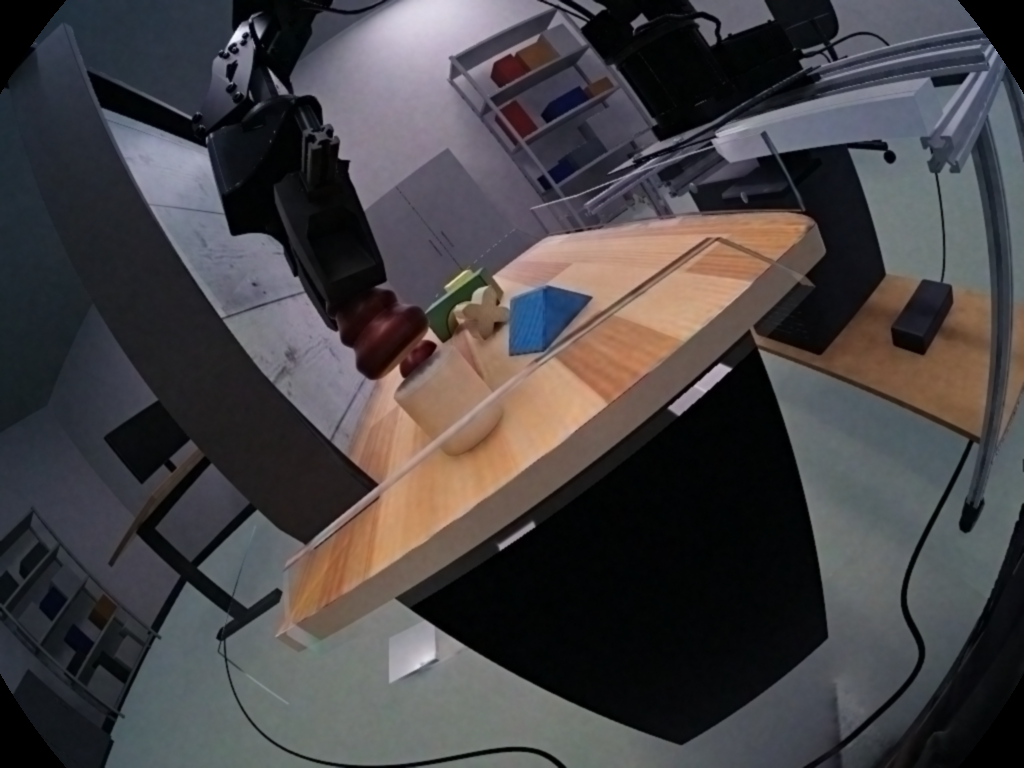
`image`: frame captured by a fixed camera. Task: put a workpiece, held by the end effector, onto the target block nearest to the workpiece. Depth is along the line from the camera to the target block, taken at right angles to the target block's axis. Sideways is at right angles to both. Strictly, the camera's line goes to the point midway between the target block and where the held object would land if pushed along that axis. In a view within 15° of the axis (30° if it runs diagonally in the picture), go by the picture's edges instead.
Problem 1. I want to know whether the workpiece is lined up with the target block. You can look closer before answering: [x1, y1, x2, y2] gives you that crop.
[290, 260, 450, 420]
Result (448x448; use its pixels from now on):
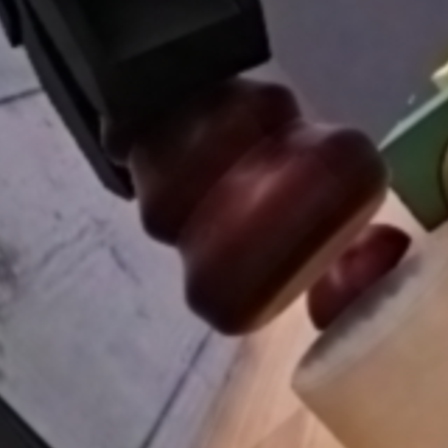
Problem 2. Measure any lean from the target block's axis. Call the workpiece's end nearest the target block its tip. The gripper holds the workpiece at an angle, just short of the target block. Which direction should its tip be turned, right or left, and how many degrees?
Left, 4 degrees
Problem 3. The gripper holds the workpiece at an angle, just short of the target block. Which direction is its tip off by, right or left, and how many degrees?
Right, 4 degrees
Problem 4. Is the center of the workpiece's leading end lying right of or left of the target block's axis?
left
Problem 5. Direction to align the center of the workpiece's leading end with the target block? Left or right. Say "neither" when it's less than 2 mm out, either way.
neither
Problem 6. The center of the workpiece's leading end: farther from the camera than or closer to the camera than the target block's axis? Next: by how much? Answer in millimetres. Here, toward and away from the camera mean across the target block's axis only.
10.2 mm farther
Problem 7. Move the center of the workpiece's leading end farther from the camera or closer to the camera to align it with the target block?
closer
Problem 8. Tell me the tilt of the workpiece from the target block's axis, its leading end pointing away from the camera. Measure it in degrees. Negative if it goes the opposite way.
-13
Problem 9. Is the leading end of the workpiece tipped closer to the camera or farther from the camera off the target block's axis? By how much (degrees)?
13° closer
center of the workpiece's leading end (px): (320, 263)
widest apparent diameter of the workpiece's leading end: 223 px
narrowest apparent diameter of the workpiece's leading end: 24 px
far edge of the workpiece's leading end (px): (328, 270)
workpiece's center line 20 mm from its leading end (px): (218, 161)
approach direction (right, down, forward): [0.59, 0.73, 0.35]
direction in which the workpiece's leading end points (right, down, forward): [0.71, 0.70, 0.13]
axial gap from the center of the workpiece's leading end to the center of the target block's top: 7.3 mm
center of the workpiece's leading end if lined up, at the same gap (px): (332, 266)
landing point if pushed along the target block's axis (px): (355, 304)
